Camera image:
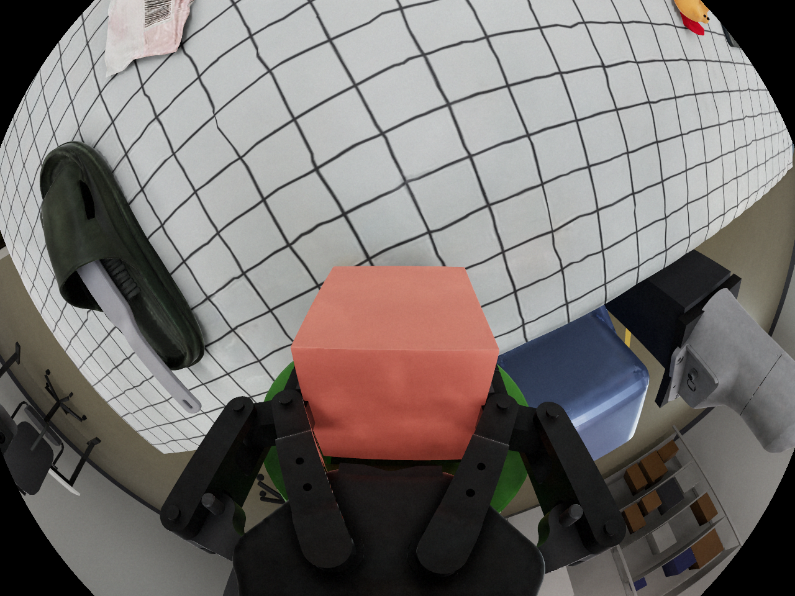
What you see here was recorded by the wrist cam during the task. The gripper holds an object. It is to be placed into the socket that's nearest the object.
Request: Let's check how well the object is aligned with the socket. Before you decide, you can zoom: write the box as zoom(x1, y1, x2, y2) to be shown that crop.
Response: zoom(230, 240, 520, 530)
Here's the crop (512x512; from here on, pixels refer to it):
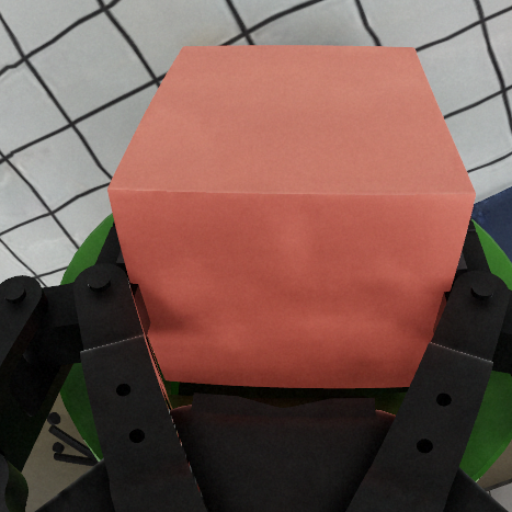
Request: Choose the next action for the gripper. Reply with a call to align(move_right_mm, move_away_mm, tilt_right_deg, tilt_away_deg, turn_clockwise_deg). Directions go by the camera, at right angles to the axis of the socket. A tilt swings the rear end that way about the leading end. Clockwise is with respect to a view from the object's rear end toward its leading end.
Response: align(1.3, 1.0, 3, 0, -4)
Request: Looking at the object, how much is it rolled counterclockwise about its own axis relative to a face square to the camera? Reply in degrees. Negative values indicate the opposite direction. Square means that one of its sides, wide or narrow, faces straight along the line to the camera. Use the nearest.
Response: -3
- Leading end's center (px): [294, 294]
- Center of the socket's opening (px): [298, 296]
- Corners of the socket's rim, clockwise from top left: [195, 217], [389, 218], [435, 389], [170, 394]
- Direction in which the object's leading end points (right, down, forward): [0.01, 0.88, 0.48]
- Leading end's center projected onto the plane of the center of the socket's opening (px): [294, 298]
